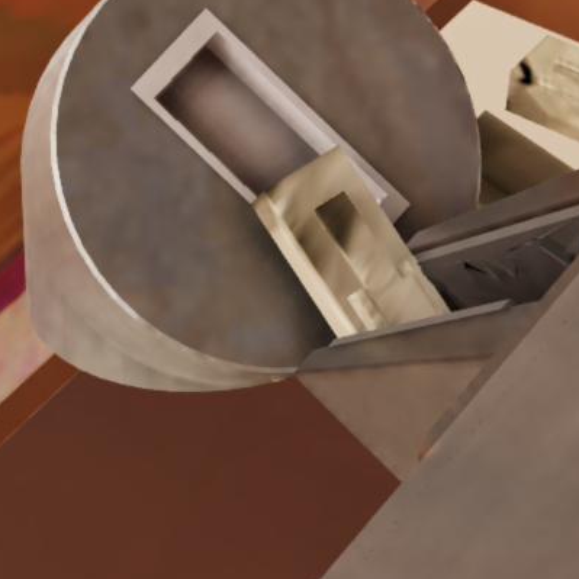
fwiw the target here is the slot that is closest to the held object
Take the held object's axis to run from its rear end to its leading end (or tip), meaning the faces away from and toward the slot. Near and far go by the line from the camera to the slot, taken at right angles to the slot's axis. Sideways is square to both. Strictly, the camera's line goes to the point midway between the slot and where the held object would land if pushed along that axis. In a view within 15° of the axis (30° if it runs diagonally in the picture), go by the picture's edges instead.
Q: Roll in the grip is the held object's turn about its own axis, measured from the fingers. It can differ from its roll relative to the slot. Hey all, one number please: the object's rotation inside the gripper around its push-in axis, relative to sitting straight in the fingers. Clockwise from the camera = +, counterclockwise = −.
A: 15°
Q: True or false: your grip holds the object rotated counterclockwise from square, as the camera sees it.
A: False
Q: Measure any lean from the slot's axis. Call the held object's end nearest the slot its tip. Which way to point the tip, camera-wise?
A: Toward the camera.
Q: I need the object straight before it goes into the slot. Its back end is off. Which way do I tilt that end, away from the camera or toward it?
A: Away from the camera.
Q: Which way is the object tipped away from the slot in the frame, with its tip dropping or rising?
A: dropping
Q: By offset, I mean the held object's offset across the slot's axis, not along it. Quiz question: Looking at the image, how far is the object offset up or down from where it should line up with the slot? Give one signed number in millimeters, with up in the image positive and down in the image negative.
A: -18.6 mm
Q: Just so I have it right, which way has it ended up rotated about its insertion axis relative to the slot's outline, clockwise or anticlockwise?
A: Clockwise
